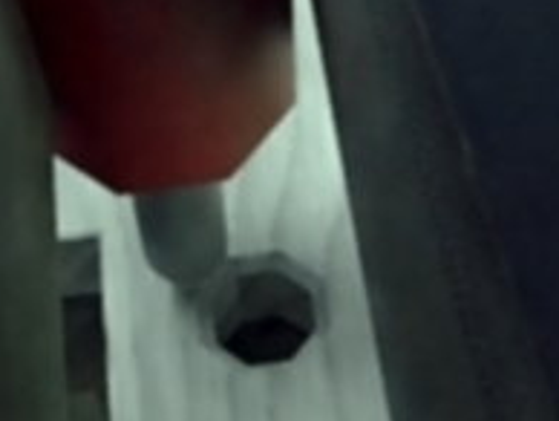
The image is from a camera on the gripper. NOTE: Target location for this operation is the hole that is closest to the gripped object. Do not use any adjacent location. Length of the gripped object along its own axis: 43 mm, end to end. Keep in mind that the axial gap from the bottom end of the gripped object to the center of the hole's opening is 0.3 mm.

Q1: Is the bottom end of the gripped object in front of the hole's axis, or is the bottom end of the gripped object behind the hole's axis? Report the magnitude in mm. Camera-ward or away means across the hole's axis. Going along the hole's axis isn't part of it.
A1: 3.8 mm behind
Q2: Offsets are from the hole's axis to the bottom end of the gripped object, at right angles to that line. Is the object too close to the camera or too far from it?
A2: Too far
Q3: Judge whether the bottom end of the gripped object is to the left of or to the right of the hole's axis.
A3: left
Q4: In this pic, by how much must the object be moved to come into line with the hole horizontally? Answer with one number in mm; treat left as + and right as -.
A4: -4.5 mm
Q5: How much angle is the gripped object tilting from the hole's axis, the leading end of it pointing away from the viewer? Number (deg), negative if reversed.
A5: 1
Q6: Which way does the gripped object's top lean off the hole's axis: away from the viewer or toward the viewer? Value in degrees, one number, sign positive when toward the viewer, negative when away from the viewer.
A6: 1
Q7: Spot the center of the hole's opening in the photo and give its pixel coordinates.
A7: (261, 310)
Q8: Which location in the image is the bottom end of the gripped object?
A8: (189, 271)
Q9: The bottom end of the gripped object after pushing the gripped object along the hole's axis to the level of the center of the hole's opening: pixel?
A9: (190, 273)
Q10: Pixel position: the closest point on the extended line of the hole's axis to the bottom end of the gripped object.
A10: (261, 308)
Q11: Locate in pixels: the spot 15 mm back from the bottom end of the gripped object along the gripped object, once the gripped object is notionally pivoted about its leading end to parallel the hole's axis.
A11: (166, 152)
